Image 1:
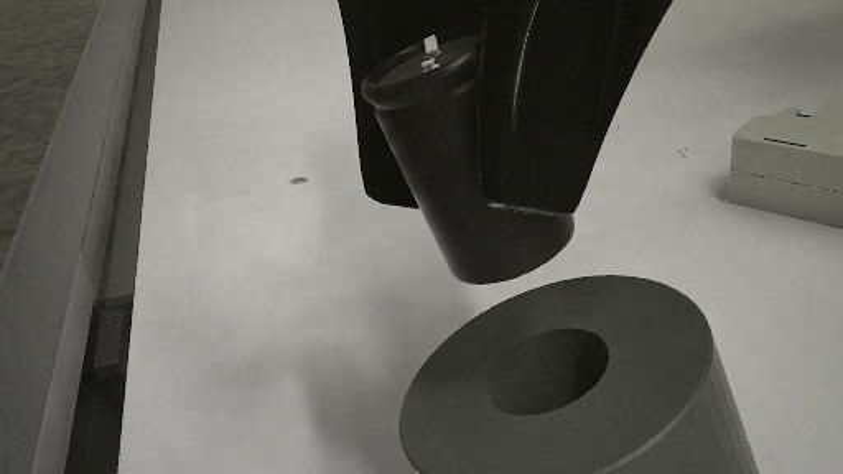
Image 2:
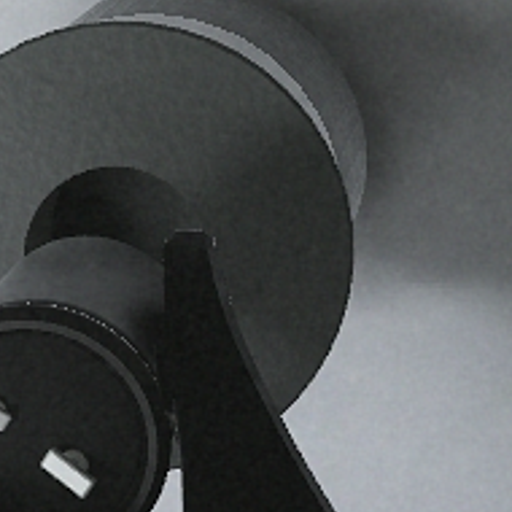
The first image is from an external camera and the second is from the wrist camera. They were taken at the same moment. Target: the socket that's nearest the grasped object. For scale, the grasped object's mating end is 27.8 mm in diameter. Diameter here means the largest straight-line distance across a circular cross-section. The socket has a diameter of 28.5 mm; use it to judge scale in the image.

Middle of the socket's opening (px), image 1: (545, 369)
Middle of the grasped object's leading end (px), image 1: (512, 247)
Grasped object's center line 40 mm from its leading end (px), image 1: (437, 73)
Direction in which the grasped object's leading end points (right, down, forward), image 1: [0.40, 0.82, 0.41]
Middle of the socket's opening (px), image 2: (114, 258)
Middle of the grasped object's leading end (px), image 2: (90, 335)
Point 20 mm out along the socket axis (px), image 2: (97, 286)
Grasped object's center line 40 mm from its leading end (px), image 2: (37, 430)
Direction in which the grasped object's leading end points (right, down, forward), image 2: [0.23, -0.26, 0.94]
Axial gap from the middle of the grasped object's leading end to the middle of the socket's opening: 29.6 mm
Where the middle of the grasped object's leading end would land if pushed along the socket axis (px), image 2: (116, 287)
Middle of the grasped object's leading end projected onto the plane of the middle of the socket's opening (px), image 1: (560, 357)

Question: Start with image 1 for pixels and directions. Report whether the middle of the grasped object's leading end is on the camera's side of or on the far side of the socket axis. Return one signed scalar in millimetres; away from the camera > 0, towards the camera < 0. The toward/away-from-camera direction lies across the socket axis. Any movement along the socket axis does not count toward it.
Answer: 2.1

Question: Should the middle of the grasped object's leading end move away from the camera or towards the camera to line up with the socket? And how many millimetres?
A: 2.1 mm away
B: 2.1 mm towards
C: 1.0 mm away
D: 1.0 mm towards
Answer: B

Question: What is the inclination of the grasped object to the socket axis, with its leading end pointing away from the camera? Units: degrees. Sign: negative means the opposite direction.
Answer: 0
